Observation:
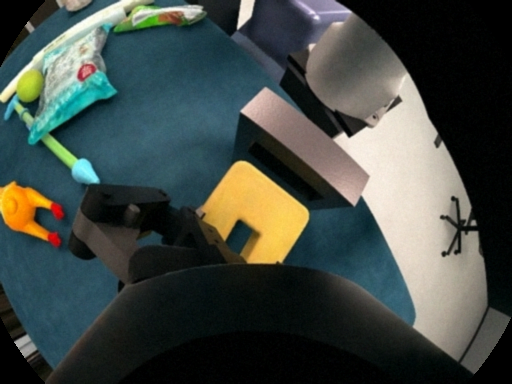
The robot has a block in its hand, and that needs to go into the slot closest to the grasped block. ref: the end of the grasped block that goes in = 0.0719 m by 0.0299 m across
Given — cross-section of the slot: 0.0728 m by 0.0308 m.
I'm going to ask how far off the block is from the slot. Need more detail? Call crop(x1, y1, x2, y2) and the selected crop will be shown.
crop(190, 120, 380, 310)
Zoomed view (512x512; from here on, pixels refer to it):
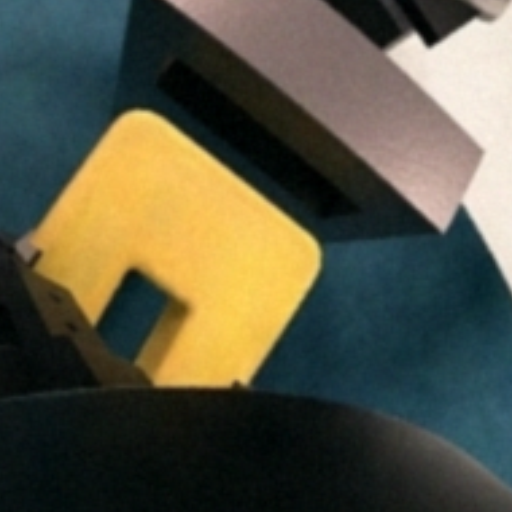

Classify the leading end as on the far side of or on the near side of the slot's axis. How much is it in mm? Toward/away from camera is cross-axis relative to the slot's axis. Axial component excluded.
Hard to tell from this view: somewhere between 8.0 mm to the near side and 3.0 mm to the far side. I'd look again from closer, or from another side.

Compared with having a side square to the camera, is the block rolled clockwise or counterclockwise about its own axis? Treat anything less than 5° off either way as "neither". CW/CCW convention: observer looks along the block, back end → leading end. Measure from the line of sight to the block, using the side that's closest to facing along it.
clockwise

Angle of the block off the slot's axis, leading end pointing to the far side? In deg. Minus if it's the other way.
-2

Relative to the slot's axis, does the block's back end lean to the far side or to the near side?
far side

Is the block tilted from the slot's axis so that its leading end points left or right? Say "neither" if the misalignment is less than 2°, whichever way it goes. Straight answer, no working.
neither
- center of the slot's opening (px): (253, 143)
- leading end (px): (225, 180)
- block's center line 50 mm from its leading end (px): (125, 318)
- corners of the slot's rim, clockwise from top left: (167, 49), (365, 211), (321, 219), (153, 85)
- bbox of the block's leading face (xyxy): [134, 104, 324, 243]
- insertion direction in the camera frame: [0.60, -0.78, 0.20]
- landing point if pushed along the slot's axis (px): (253, 143)
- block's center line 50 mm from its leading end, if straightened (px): (122, 316)
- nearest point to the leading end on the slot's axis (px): (225, 180)
